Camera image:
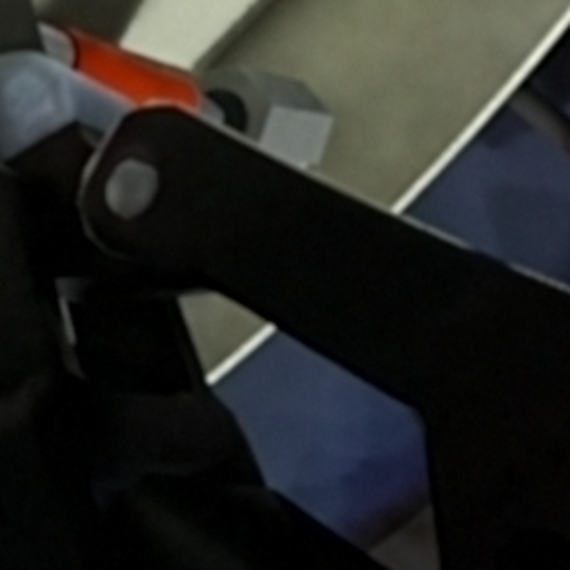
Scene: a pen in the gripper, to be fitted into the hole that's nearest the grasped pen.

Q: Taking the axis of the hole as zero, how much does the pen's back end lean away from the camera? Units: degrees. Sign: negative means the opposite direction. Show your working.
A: If it were straight, the pen would be seen about 24° from end-on
It's seen about 29° from end-on
Its back end leans 29 - 24 = 5° away from the camera, so its leading end points towards the camera
Answer: 5

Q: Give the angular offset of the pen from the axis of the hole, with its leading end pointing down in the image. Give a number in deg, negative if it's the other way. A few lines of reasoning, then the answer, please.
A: Leading end at [214, 118]
30 mm back along its center line: [136, 91]
If it were straight, that would be at [143, 108]
The difference has a component of 15.2 px up in the image
At about 5.63 px/mm, that's 15.2 / 5.63 = 2.7 mm
Its back end leans asin(2.7 / 30) = 5° that way, so its leading end points down in the image
Answer: 5
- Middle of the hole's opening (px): [218, 118]
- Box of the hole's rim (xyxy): [190, 88, 247, 149]
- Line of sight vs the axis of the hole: 24 deg
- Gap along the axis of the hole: 1.4 mm
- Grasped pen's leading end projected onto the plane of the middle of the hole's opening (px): [217, 119]
